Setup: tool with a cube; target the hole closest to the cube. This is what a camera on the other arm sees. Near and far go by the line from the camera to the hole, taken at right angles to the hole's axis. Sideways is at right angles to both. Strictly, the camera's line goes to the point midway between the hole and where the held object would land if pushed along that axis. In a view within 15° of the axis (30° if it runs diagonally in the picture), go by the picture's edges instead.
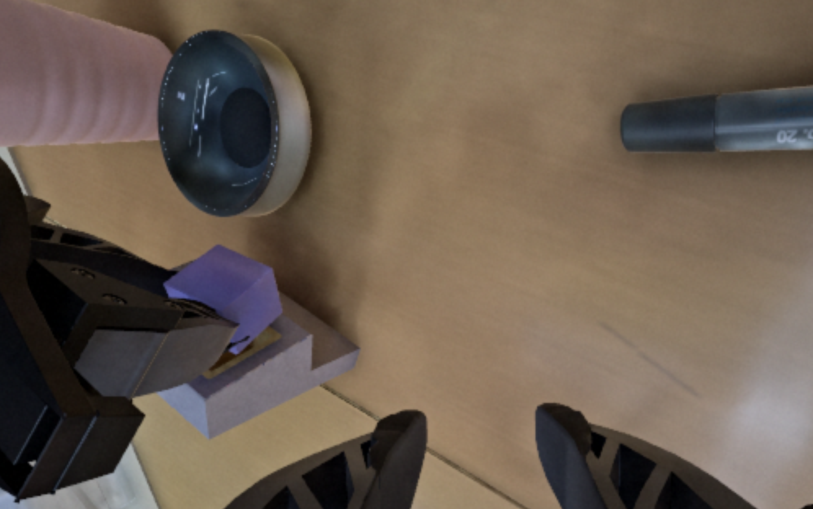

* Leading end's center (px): [234, 320]
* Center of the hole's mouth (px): [219, 334]
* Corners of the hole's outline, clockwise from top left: [163, 333], [227, 302], [273, 336], [210, 372]
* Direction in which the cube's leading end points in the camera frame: [-0.14, 0.73, 0.67]
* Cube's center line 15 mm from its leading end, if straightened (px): [232, 294]
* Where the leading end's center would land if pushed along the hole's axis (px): [235, 332]
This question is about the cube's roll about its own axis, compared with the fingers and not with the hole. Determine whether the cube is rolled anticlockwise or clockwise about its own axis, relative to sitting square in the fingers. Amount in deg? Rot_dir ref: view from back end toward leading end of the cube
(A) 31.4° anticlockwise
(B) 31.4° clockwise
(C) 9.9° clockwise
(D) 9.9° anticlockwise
D
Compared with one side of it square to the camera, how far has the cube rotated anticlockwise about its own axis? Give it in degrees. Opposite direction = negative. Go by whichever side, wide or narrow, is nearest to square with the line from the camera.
34.3
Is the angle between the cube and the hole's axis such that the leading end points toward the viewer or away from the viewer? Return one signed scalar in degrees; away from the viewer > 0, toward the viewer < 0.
5.5
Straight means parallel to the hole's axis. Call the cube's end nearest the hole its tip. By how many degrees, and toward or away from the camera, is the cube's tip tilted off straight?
5.5 degrees, away from the camera.
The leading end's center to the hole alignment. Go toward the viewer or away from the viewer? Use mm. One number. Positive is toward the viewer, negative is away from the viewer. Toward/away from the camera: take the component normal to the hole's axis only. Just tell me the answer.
0.5
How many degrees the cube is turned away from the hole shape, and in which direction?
9.9° counterclockwise
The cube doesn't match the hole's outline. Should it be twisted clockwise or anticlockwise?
clockwise
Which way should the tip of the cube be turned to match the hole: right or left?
Left
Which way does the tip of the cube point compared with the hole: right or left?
Right
